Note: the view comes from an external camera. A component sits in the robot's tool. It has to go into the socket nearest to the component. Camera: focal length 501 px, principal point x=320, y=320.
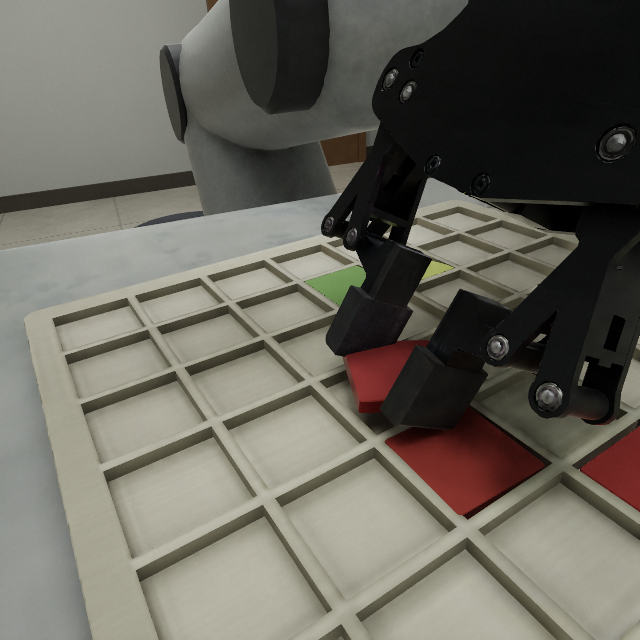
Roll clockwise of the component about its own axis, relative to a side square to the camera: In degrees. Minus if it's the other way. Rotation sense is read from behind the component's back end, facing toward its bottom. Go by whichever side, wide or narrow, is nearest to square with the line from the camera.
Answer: -21
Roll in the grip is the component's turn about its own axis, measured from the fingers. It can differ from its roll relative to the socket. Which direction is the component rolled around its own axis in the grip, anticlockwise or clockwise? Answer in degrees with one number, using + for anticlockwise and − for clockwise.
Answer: -17
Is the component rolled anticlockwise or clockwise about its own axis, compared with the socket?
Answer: clockwise
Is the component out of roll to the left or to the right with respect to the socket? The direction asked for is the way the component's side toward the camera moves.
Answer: left
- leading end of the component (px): x=395, y=378
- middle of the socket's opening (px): x=385, y=388
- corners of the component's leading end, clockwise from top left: x=341, y=353, x=426, y=350, x=458, y=408, x=358, y=413
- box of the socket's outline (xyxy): [318, 350, 456, 435]
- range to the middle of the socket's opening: 14.0 cm
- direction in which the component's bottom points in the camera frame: [-0.05, 0.86, 0.51]
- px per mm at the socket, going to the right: 3.7
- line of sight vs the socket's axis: 52°
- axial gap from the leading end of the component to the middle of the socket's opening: 3.4 mm
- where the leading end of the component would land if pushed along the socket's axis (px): x=395, y=388
